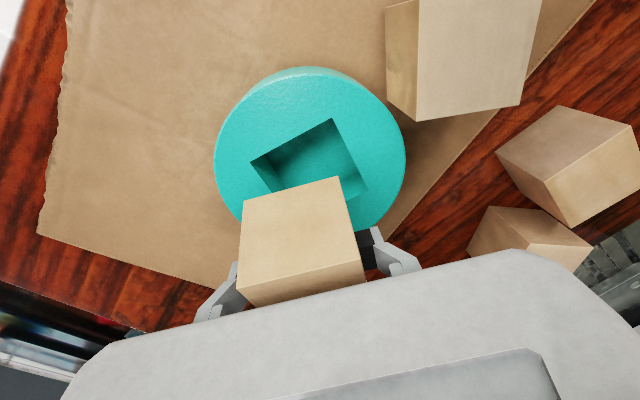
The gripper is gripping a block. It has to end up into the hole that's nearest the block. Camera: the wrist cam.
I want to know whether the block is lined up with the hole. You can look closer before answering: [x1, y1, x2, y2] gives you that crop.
[160, 60, 480, 380]
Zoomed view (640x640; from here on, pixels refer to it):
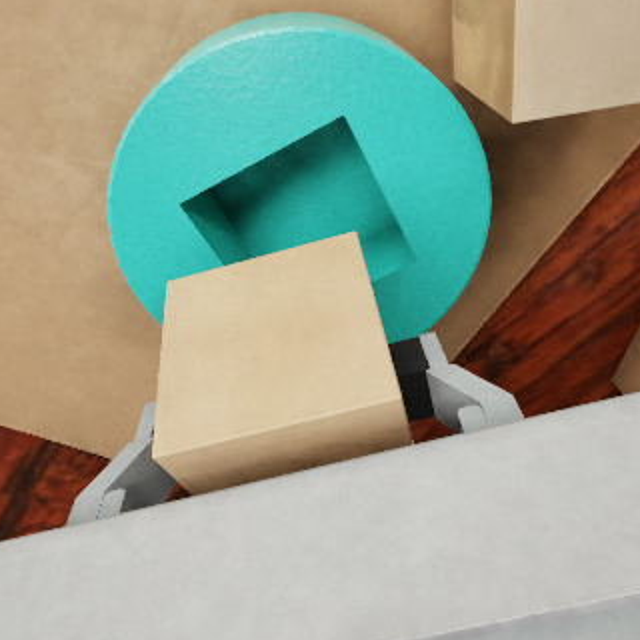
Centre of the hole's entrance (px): (303, 233)
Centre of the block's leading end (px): (286, 313)
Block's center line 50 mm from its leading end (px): (303, 449)
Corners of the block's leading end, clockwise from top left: (166, 280), (356, 229), (384, 341), (231, 379)
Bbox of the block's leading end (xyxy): [166, 229, 384, 379]
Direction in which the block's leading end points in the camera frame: [-0.13, -0.71, 0.69]
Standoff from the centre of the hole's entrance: 19.2 mm
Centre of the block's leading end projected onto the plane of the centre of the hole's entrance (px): (285, 284)
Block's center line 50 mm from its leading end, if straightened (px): (288, 422)

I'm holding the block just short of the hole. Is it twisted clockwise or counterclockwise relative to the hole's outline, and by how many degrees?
Clockwise, 13 degrees.

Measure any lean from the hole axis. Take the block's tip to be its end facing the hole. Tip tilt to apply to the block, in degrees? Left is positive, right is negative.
-4°

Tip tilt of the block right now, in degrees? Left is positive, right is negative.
+4°

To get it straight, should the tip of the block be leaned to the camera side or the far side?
Lean it 15° to the far side.

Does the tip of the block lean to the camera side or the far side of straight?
It leans to the camera side, by 15°.

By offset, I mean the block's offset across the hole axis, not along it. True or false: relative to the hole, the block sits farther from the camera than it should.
True

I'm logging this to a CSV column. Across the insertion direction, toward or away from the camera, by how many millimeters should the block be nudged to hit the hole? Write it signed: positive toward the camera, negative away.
20.6

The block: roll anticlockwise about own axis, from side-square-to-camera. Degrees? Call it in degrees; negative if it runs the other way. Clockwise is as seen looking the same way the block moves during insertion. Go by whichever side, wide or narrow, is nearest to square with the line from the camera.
11
